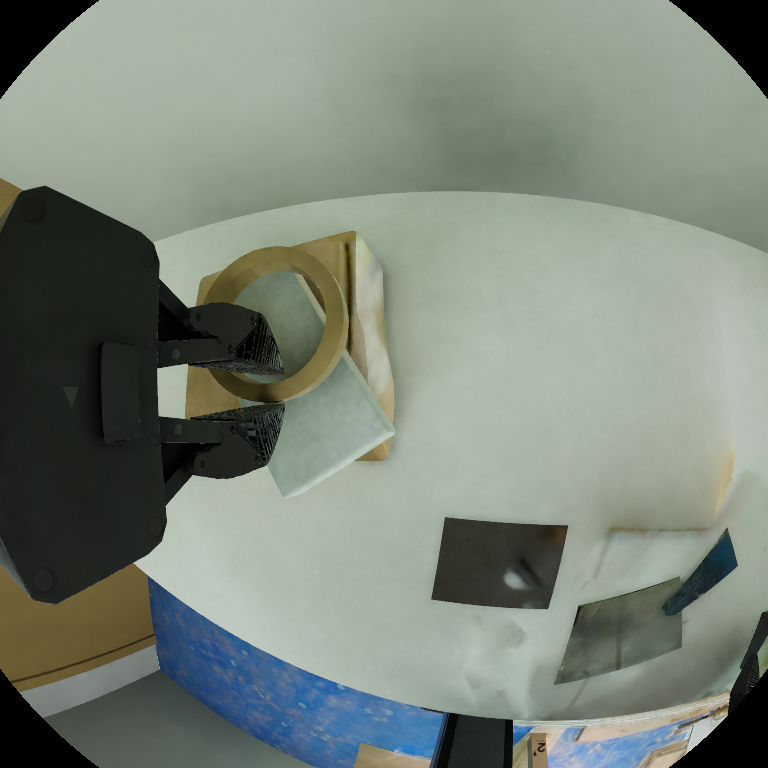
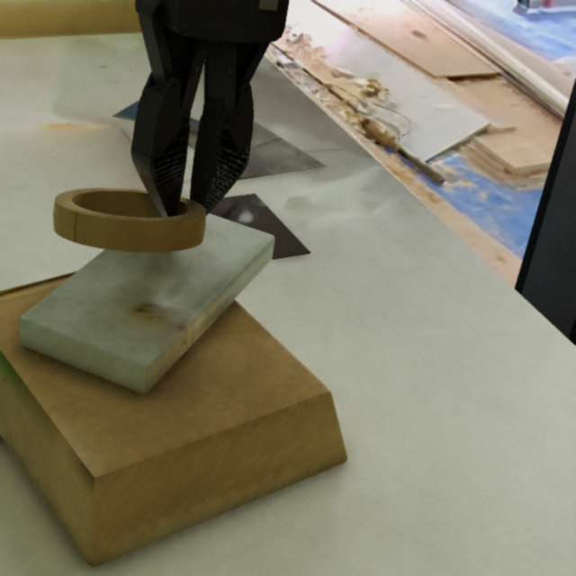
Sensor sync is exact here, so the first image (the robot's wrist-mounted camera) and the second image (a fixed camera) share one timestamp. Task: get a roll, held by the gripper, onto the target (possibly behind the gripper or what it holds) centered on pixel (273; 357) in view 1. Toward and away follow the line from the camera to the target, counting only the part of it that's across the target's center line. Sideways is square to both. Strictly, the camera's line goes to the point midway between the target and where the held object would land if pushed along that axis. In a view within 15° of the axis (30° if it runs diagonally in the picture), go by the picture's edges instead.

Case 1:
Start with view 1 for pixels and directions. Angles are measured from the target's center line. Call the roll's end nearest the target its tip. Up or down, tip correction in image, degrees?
Down 1.9°

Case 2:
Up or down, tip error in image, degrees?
Up 1.9°

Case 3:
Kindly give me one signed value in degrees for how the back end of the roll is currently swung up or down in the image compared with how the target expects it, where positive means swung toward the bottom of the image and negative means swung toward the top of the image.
+1.9°

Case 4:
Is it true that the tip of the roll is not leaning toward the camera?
Yes

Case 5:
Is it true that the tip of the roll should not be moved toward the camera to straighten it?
No

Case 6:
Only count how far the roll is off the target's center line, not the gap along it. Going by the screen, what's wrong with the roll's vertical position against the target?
It's high

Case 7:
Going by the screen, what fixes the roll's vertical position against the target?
Bring it lower

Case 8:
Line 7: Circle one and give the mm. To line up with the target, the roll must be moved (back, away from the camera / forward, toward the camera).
Back, away from the camera, 9.6 mm

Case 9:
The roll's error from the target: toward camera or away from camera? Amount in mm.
Toward camera, 9.6 mm.

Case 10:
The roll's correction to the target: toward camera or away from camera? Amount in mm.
Away from camera, 9.6 mm.
